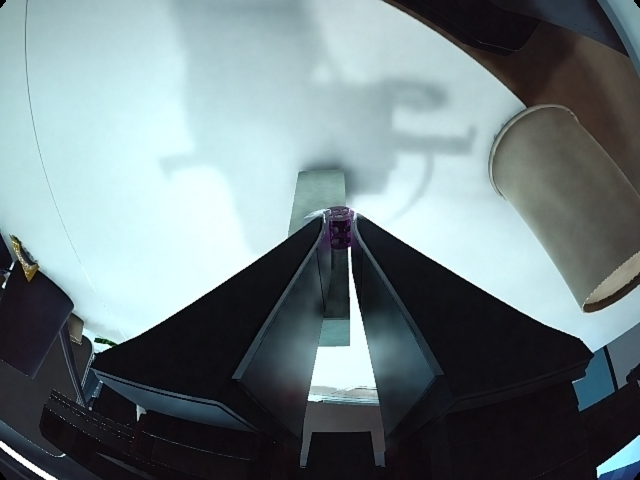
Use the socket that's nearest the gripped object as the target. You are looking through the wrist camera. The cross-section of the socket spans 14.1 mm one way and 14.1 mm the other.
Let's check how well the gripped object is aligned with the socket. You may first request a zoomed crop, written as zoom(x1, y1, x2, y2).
zoom(250, 170, 400, 320)
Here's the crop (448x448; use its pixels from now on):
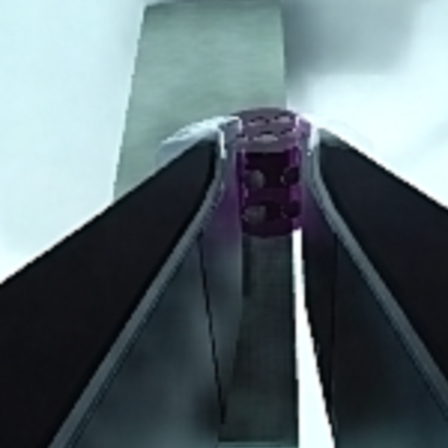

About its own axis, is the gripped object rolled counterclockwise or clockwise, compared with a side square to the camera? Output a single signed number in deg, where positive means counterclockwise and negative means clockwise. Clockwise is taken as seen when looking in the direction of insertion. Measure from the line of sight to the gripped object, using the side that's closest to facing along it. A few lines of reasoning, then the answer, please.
Across its leading end, its midline runs from (221,217) to (311,205)
Square to the camera, that would run from (221,213) to (312,209)
So it's rolled about 9° counterclockwise
So: 9

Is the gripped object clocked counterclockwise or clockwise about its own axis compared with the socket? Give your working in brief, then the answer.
Across its leading end, its midline runs from (221,217) to (311,205)
Matched to the socket, that would run from (221,212) to (312,209)
So it's rolled about 11° counterclockwise
So: counterclockwise

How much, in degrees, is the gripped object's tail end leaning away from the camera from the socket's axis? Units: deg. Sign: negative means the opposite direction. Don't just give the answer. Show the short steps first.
Leading end at (266,211)
10 mm back along its center line: (263,142)
If it were straight, that would be at (263,154)
The difference has a component of 14.1 px away from the camera
At about 5.67 px/mm, that's 14.1 / 5.67 = 2.5 mm
Its tail end leans asin(2.5 / 10) = 14° that way, so its leading end points towards the camera
So: 14

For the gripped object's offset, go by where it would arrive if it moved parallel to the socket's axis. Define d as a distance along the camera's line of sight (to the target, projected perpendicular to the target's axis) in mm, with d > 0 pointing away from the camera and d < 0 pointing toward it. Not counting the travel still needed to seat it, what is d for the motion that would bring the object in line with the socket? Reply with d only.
-2.1

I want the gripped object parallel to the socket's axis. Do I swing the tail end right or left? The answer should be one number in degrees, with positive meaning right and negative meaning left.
-1

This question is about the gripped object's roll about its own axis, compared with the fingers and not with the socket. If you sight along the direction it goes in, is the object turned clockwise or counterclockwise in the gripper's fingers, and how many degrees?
Counterclockwise, 10 degrees

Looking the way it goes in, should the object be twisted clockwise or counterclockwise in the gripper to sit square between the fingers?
It should be twisted clockwise in the gripper.
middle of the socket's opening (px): (198,254)
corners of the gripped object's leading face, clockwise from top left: (215,193), (301,182), (322,230), (228,243)
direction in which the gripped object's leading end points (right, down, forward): [0.07, 0.84, 0.54]
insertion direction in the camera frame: [0.09, 0.68, 0.73]
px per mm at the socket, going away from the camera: 5.8
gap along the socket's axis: 4.9 mm
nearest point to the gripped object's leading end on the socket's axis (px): (194,230)
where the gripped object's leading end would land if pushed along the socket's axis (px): (268,235)
